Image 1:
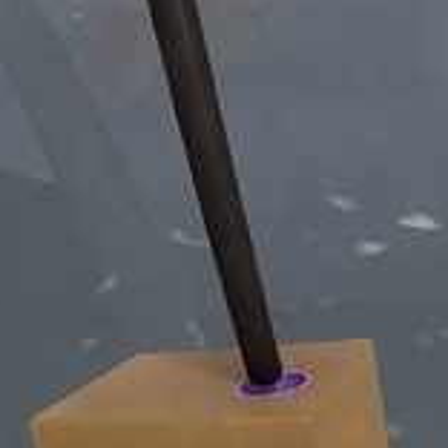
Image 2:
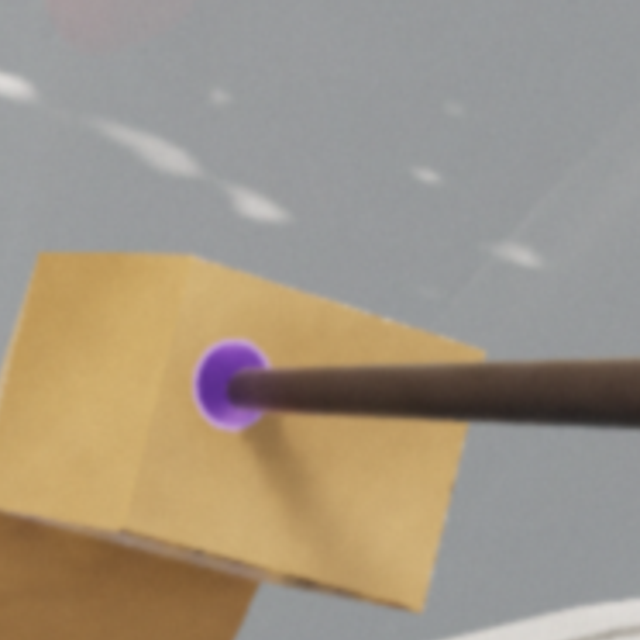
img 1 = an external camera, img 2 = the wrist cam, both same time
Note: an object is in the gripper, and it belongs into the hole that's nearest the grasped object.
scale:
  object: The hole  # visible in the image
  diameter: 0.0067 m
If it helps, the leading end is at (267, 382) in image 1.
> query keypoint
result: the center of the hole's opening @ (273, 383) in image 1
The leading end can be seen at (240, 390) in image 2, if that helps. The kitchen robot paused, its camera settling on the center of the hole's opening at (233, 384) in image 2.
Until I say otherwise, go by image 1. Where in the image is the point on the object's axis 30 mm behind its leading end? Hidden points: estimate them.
(191, 83)
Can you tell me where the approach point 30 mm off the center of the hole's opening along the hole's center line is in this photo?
(219, 79)
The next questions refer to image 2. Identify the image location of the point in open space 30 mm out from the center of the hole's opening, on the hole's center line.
(423, 402)
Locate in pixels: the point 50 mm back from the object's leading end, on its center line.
(620, 392)
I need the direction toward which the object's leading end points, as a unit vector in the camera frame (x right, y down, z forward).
[-0.58, 0.02, 0.82]
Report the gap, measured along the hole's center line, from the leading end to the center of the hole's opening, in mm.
0.1 mm
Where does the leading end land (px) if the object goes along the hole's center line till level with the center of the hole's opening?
(239, 390)
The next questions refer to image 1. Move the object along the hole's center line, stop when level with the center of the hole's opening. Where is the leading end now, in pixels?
(267, 383)
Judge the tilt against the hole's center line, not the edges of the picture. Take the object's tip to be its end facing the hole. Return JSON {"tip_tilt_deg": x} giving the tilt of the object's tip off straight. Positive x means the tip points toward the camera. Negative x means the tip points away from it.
{"tip_tilt_deg": -2}
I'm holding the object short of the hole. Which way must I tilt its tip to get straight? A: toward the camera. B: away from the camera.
A
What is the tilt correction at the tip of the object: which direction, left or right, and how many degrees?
Left, 4°
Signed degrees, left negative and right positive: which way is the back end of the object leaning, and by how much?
-4°
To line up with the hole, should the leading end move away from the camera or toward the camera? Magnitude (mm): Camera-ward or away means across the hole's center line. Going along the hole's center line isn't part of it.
Toward, 0.6 mm
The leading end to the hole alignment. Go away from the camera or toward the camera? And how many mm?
Toward, 0.6 mm
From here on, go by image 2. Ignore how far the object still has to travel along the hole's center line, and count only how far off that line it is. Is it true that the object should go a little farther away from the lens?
No
